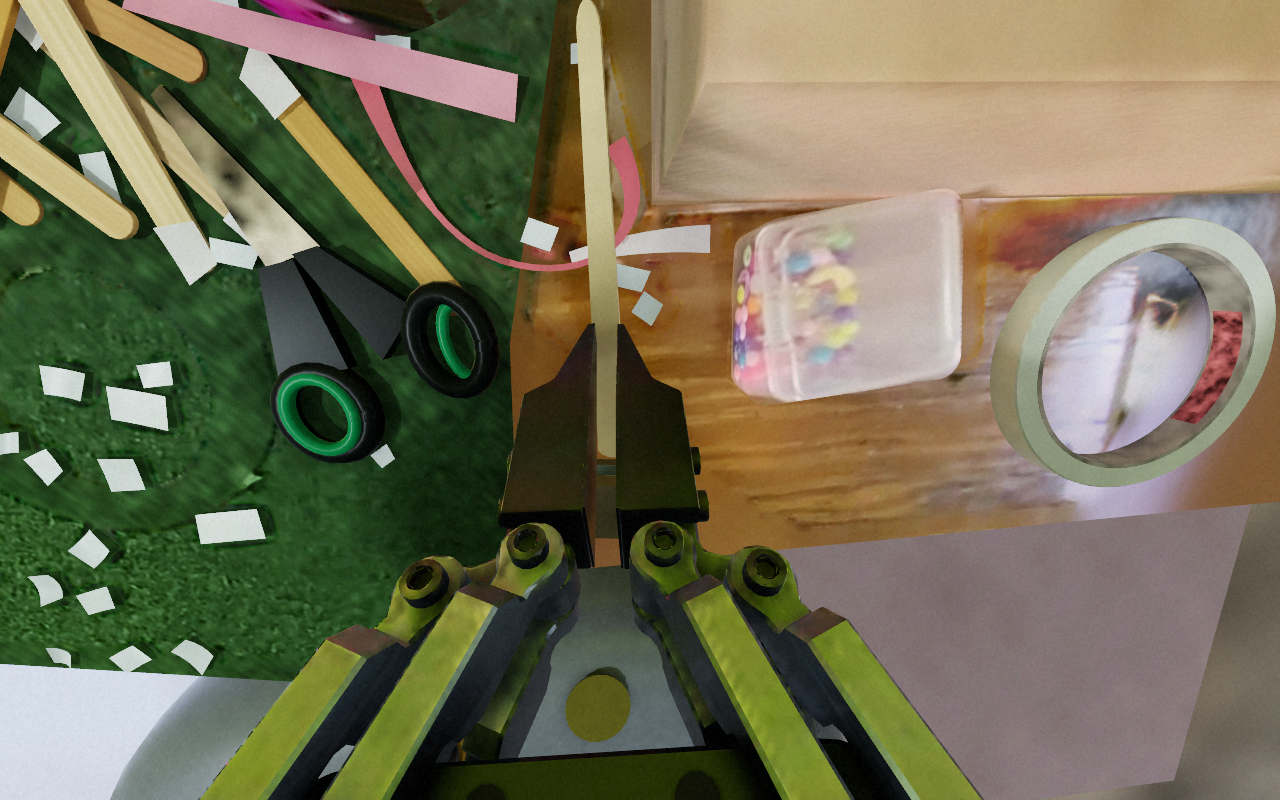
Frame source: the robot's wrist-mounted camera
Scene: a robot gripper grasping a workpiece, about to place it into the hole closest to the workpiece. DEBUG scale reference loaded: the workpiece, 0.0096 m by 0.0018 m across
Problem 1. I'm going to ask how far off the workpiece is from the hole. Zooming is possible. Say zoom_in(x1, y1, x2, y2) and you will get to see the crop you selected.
zoom_in(540, 340, 700, 500)
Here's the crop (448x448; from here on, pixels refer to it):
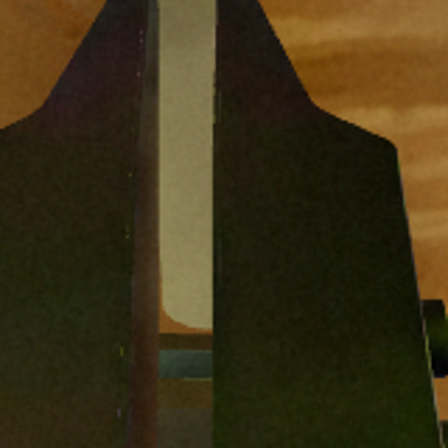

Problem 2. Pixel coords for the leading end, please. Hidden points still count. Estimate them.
(205, 324)

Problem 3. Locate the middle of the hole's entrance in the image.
(169, 363)

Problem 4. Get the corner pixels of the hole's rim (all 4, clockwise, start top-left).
(121, 349), (220, 352), (218, 378), (117, 376)

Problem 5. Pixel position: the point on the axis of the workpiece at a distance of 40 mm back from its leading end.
(189, 33)

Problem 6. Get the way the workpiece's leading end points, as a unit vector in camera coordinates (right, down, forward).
[0.00, 0.78, 0.63]

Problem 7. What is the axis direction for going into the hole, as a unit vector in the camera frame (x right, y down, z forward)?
[-0.01, 0.72, 0.70]

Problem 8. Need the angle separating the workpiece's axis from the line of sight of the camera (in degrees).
44 degrees

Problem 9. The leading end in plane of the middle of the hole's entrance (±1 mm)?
No

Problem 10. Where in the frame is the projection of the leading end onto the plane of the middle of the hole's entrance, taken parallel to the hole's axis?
(206, 341)

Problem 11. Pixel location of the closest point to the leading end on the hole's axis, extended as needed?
(167, 347)

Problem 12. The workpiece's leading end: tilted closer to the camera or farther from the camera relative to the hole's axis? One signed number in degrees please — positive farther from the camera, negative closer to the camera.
-5

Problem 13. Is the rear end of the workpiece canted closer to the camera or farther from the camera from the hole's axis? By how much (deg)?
Farther, 5 degrees

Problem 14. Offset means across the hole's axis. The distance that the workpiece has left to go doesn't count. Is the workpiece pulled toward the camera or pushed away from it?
pushed
